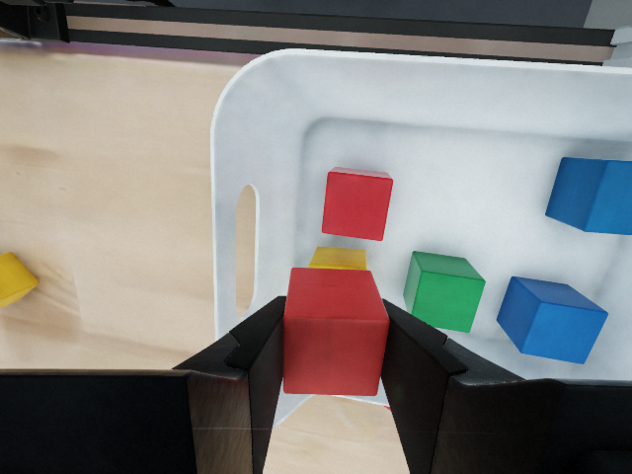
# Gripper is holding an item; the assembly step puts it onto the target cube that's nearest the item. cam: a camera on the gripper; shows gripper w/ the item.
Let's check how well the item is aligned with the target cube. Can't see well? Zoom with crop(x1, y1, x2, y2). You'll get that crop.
crop(210, 180, 450, 420)
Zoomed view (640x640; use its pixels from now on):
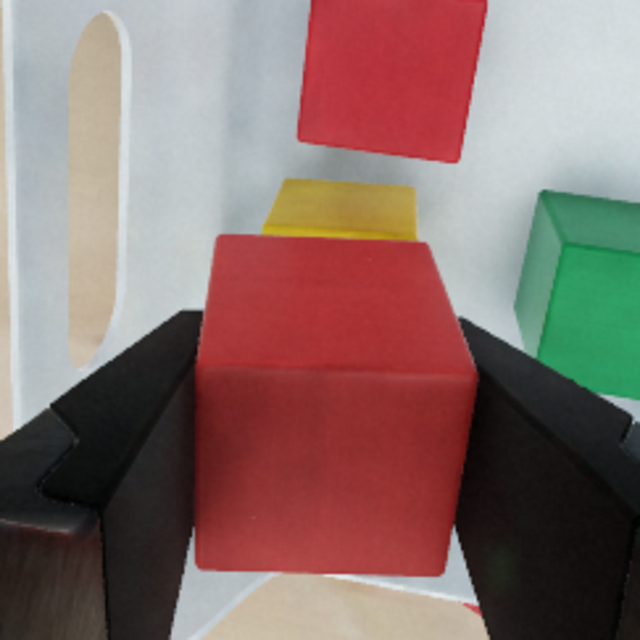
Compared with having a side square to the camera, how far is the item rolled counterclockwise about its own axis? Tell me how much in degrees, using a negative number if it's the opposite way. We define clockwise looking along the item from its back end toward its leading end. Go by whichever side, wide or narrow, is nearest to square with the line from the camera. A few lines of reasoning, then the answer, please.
Across its leading end, its midline runs from (213, 321) to (418, 328)
Square to the camera, that would run from (214, 333) to (418, 317)
So it's rolled about 8° clockwise
So: -8
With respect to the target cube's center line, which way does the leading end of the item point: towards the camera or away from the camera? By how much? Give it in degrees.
3° towards
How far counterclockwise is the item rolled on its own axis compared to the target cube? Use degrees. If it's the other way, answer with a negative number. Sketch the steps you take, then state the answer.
Across its leading end, its midline runs from (213, 321) to (418, 328)
Matched to the target cube, that would run from (213, 324) to (418, 325)
So it's rolled about 2° clockwise
So: -2
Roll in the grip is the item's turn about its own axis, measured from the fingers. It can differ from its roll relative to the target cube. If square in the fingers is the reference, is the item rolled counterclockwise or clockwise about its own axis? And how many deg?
1° clockwise
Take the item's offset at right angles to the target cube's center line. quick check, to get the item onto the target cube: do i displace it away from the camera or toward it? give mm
away from the camera, 15.5 mm
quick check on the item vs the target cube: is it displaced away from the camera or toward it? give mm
toward the camera, 15.5 mm
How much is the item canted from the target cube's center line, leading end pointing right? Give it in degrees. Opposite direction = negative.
-10
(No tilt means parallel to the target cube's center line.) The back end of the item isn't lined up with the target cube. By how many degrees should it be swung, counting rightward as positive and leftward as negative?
-10°
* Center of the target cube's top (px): (335, 301)
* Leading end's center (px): (316, 325)
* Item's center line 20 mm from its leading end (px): (324, 418)
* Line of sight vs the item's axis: 34°
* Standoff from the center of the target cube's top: 36.2 mm
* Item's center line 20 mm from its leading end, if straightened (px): (298, 408)
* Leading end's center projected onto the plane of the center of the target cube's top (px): (337, 228)
